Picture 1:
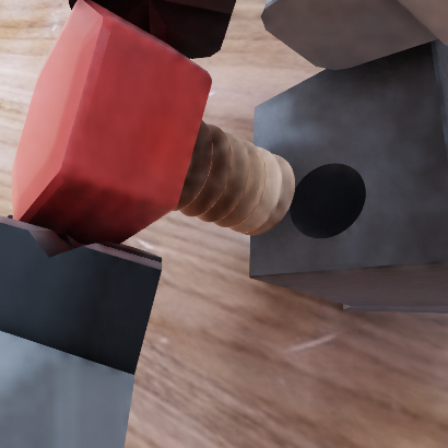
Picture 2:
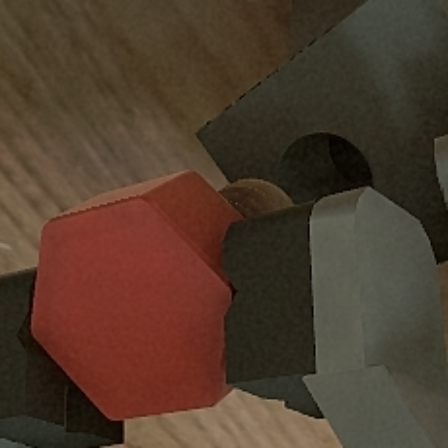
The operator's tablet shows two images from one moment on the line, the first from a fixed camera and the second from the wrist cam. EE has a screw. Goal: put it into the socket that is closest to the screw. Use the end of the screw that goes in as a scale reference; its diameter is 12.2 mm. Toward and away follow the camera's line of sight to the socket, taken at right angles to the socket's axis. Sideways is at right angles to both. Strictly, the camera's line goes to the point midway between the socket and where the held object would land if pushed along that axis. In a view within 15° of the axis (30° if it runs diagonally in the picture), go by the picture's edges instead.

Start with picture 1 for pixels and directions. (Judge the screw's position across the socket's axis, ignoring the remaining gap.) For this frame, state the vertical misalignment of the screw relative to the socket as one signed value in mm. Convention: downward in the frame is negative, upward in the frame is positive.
-3.4 mm

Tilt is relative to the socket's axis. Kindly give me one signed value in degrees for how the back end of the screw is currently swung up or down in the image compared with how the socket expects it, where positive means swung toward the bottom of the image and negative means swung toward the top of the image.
+2°

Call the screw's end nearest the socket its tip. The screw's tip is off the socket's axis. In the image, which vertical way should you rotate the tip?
Down

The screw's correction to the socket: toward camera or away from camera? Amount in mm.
Away from camera, 1.9 mm.

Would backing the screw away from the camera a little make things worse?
No

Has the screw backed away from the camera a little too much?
No
